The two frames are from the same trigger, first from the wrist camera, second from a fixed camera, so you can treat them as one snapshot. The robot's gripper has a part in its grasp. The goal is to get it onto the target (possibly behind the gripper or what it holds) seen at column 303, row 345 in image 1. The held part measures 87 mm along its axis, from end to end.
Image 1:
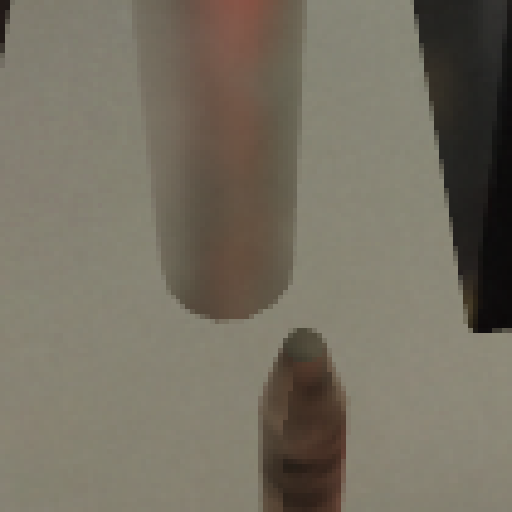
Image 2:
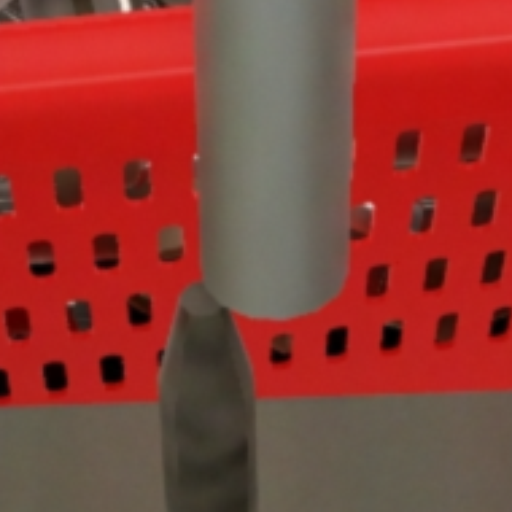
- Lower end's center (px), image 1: x=227, y=262
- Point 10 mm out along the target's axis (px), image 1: x=304, y=292
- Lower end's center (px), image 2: x=274, y=268
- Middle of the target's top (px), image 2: x=203, y=298
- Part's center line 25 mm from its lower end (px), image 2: x=274, y=22
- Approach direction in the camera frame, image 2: [-0.04, 0.69, 0.72]
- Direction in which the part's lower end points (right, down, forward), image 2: [-0.03, 0.79, 0.62]
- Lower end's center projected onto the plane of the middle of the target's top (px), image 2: x=274, y=341
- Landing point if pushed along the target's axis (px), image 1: x=230, y=315
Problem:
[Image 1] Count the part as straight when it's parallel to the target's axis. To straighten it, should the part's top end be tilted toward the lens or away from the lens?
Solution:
Away from the lens, 7.7 degrees.
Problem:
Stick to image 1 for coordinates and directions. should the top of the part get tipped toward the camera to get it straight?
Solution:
no
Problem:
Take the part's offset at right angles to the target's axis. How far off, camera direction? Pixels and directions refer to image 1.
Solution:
3.8 mm too far from the camera.
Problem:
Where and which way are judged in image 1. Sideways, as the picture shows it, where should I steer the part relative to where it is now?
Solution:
Further right
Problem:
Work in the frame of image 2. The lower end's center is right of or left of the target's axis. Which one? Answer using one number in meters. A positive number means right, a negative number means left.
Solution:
0.0060
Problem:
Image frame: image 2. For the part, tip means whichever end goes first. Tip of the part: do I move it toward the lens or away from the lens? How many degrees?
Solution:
Away from the lens, 7.8°
